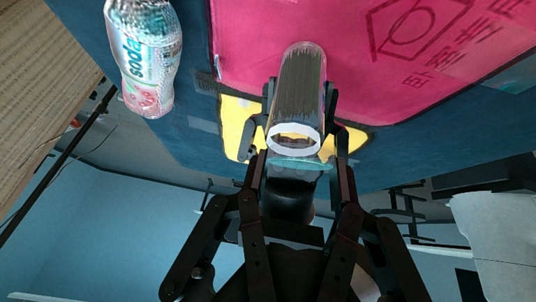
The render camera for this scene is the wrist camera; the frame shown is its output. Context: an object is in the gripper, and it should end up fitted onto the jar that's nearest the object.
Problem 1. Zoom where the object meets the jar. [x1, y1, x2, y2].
[250, 80, 380, 210]
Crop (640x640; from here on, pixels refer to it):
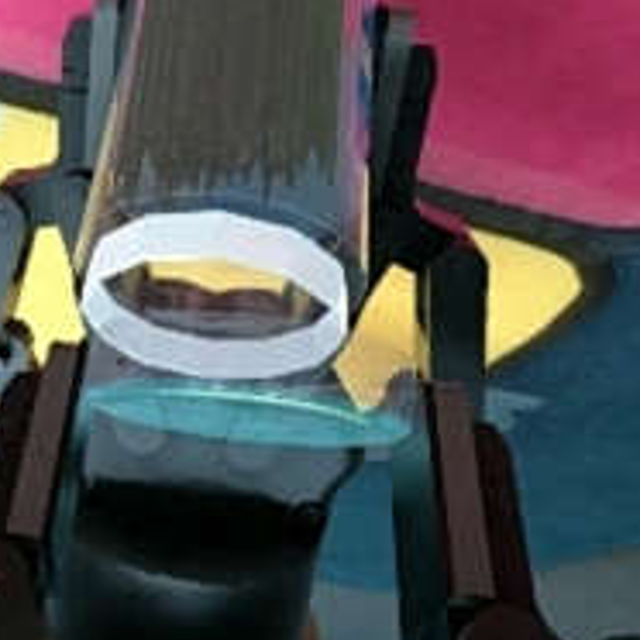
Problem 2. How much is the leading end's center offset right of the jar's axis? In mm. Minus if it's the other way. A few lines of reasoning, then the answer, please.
Leading end at (248, 353), jar at (209, 324)
Gap along the axis ≈ 7.1 mm
Pushed straight on, it lands at (252, 317)
Its miss has a component of 41.7 px right
Scale that way ≈ 5.6 px/mm
Offset = 41.7 / 5.6 = 7.4 mm
So: 7.4
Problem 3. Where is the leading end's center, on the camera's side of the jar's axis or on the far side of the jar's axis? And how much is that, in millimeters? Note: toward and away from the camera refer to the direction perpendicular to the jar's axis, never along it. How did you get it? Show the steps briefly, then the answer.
Leading end at (248, 353), jar at (209, 324)
Gap along the axis ≈ 7.1 mm
Pushed straight on, it lands at (252, 317)
Its miss has a component of 12.0 px towards the camera
Scale that way ≈ 2.63 px/mm
Offset = 12.0 / 2.63 = 4.6 mm
So: 4.6 mm to the camera's side
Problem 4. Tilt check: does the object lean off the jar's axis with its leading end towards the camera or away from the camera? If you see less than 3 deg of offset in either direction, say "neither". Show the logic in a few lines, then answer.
Leading end at (248, 353)
10 mm back along its center line: (243, 409)
If it were straight, that would be at (242, 405)
The difference has a component of 5.5 px away from the camera
At about 2.28 px/mm, that's 5.5 / 2.28 = 2.4 mm
Its tail end leans asin(2.4 / 10) = 14° that way, so its leading end points towards the camera
So: towards
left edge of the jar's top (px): (81, 310)
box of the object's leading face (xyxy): [93, 310, 415, 385]
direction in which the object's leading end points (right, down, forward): [0.13, -0.97, 0.20]
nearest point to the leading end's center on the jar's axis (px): (205, 359)
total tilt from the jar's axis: 14 deg
